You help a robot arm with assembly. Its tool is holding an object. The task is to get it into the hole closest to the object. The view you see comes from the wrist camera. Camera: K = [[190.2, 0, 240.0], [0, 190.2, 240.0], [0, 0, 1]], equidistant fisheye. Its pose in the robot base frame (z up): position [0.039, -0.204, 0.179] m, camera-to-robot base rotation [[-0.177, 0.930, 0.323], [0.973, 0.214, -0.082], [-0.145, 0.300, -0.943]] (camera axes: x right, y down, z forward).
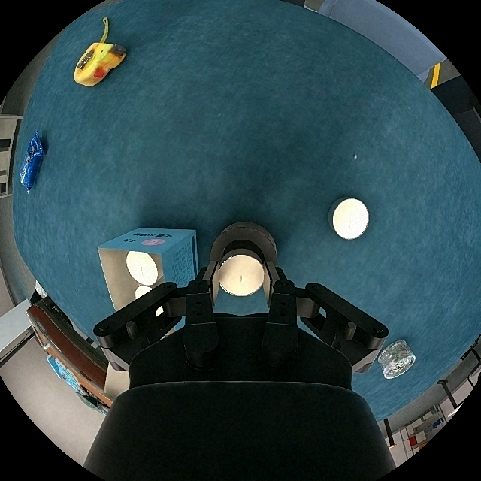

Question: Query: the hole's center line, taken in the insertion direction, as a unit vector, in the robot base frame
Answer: [0.00, 0.00, -1.00]
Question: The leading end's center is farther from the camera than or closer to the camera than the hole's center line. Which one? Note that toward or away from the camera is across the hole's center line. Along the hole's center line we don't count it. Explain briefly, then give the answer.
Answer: Leading end at [241, 268], hole at [242, 260]
Gap along the axis ≈ 8.4 mm
Pushed straight in, it lands at [242, 264]
Its miss has a component of 4.0 px farther from the camera
Scale that way ≈ 0.99 px/mm
Offset = 4.0 / 0.99 = 4.0 mm
Answer: farther
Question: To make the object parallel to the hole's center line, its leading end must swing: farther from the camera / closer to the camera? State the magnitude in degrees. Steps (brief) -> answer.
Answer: Leading end at [241, 268]
10 mm back along its center line: [241, 273]
If it were straight, that would be at [239, 273]
The difference has a component of 0.5 px closer to the camera
At about 1.05 px/mm, that's 0.5 / 1.05 = 0.5 mm
Its tail end leans asin(0.5 / 10) = 3° that way, so its leading end points farther from the camera
Answer: closer, 3°
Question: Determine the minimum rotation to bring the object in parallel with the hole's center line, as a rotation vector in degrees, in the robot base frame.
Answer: [8, 2, 0]
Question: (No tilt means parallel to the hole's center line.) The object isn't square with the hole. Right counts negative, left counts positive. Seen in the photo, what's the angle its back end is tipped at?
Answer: -8°
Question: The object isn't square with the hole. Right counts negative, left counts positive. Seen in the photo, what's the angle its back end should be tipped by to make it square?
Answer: 8°
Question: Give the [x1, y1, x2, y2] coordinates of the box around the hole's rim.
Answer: [221, 239, 264, 279]
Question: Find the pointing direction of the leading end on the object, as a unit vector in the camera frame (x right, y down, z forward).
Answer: [0.00, -0.30, 0.95]
